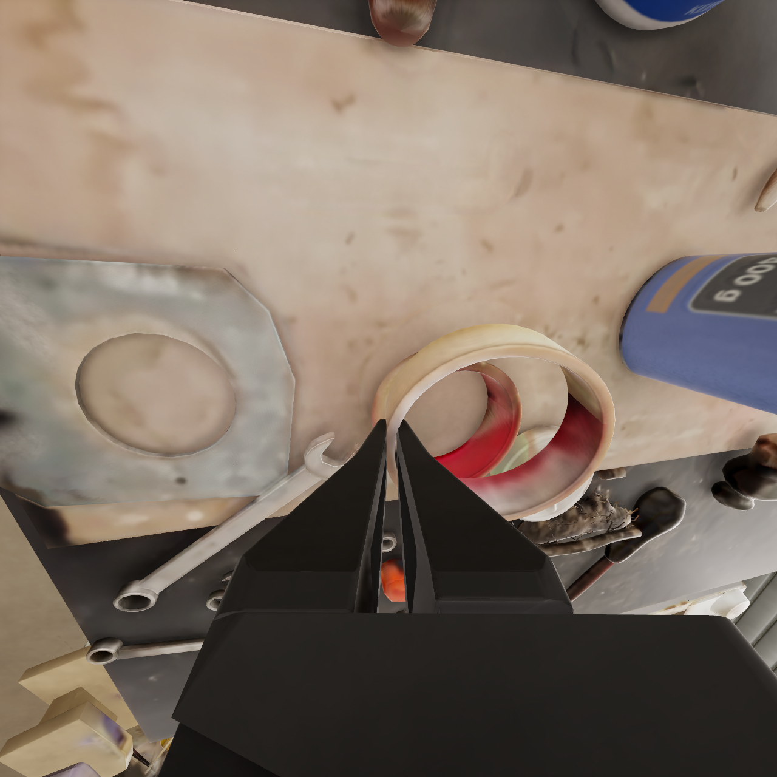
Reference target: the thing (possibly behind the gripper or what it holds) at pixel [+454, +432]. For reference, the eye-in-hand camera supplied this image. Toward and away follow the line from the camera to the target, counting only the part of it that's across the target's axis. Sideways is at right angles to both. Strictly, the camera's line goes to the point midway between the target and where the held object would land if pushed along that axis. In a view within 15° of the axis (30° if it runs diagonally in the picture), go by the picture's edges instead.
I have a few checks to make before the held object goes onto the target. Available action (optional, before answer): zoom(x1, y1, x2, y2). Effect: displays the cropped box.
zoom(290, 200, 620, 530)
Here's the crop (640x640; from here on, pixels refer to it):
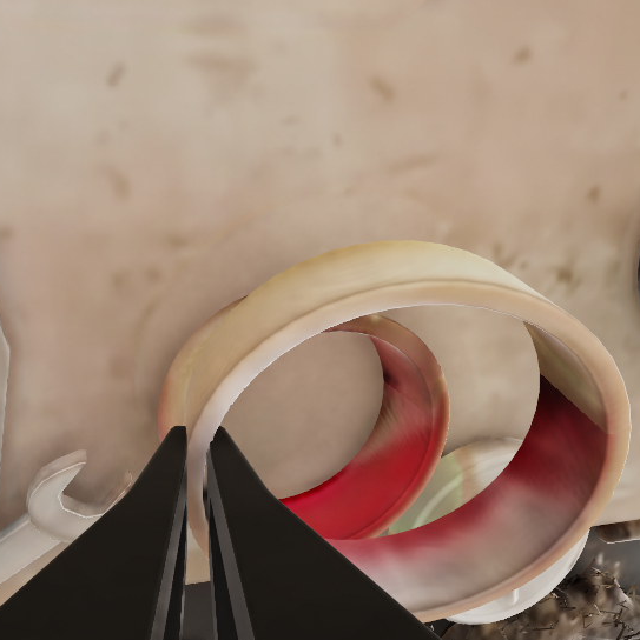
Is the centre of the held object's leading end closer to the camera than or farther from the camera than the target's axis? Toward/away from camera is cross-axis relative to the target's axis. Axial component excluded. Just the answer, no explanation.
Closer
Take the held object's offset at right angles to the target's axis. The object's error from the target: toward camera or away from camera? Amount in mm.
Toward camera, 11.6 mm.
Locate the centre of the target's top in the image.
[319, 452]
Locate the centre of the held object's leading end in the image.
[367, 419]
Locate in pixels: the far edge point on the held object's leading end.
[455, 523]
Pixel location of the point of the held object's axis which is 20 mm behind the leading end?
[394, 476]
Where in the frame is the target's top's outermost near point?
[226, 358]
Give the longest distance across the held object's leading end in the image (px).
384 px
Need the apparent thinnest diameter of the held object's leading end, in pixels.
302 px
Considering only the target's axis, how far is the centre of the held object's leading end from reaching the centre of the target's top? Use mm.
16.2 mm
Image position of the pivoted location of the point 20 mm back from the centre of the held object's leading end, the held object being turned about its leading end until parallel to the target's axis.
[418, 466]
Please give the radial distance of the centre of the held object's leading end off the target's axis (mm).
18.2 mm
